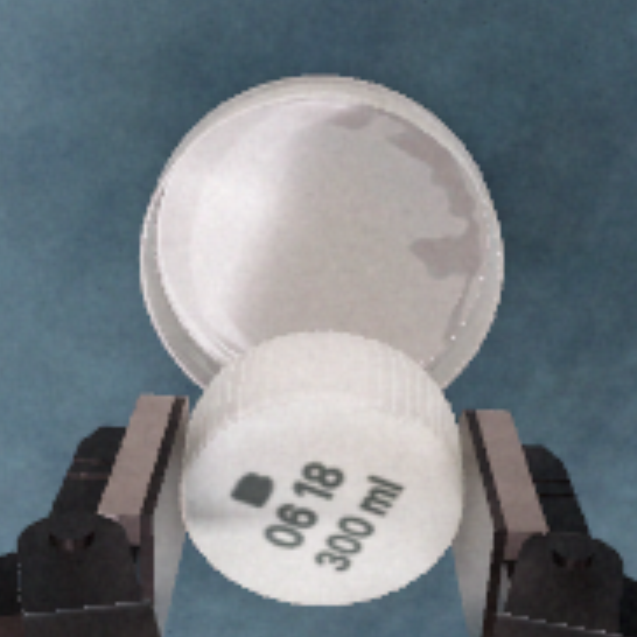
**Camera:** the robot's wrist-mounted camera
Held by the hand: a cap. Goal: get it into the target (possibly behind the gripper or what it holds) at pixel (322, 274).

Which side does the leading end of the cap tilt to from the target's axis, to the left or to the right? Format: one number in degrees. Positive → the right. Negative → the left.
+1
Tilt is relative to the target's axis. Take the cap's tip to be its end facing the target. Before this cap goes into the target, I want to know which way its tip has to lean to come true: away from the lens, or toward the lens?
Away from the lens
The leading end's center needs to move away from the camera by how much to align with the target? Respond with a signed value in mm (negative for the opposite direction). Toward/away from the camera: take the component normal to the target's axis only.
-15.4
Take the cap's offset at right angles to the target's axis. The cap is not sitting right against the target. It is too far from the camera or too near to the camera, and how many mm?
Too far from the camera, by 15.4 mm.
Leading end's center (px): [324, 435]
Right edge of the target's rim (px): [498, 277]
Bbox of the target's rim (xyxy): [145, 98, 497, 426]
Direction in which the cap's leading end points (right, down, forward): [-0.02, -0.62, 0.79]
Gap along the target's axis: 26.7 mm
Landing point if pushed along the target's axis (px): [325, 357]
